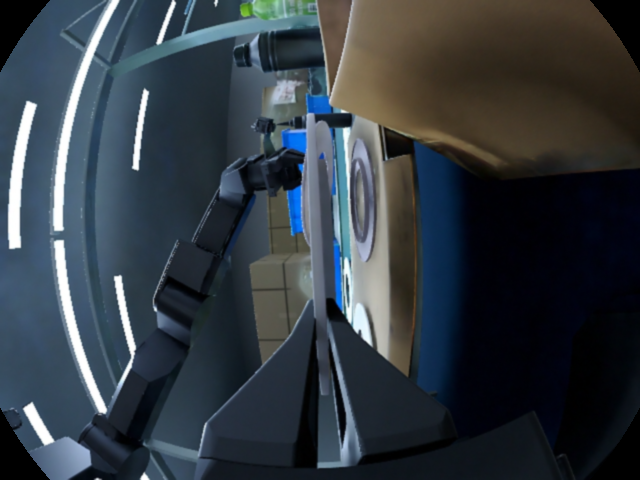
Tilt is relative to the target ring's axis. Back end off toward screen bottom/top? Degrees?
Toward screen top, 8°

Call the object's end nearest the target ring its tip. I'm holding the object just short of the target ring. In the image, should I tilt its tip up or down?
Up

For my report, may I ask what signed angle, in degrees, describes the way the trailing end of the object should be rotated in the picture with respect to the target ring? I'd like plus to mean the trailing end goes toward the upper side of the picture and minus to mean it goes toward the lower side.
-8°

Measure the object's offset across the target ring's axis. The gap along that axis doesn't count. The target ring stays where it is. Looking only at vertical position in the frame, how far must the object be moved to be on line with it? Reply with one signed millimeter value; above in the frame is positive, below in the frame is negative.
-28 mm

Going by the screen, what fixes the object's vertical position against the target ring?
Bring it lower

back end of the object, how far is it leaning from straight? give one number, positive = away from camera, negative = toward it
+13°

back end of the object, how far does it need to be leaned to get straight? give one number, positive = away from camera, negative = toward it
-13°
